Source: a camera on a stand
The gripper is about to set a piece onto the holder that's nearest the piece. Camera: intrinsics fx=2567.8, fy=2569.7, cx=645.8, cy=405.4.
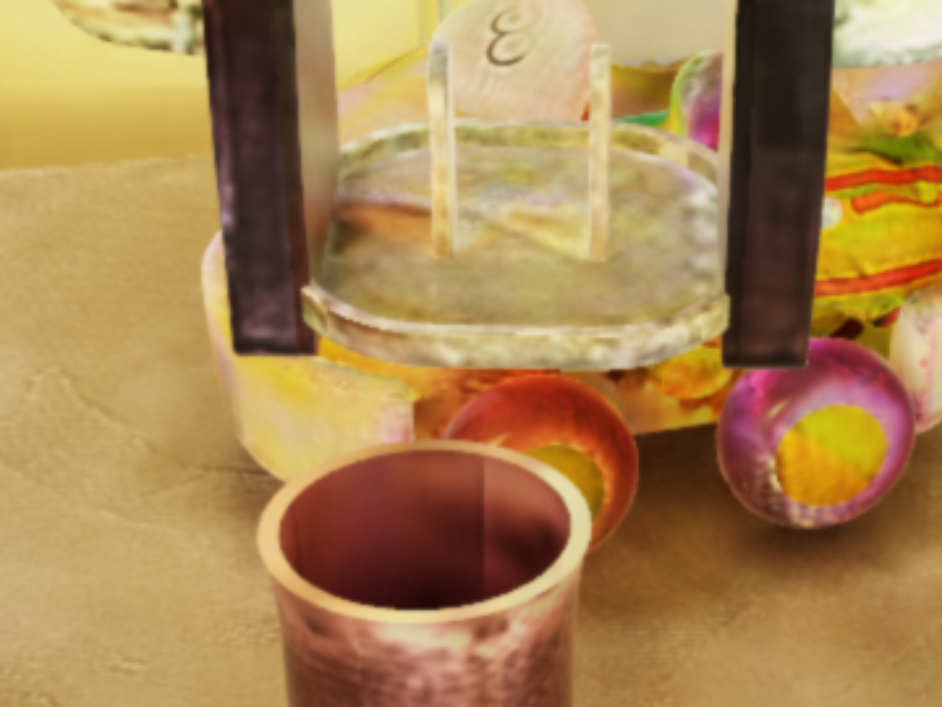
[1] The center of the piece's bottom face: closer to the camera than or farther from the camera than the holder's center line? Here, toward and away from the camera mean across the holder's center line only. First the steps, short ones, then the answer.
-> Leading end at (522,255), holder at (425,525)
Gap along the axis ≈ 28.0 mm
Pushed straight on, it lands at (527,539)
Its miss has a component of 16.8 px closer to the camera
Scale that way ≈ 6.2 px/mm
Offset = 16.8 / 6.2 = 2.7 mm
Answer: closer
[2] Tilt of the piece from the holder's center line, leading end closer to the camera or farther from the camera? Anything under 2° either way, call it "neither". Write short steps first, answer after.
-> If it were straight, the piece would be seen about 63° from end-on
It's seen about 58° from end-on
Its tail end leans 63 - 58 = 5° closer to the camera, so its leading end points farther from the camera
Answer: farther
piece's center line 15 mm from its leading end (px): (520,94)
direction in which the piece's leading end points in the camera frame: [-0.01, 0.82, 0.58]
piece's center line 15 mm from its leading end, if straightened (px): (520,87)
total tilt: 5°
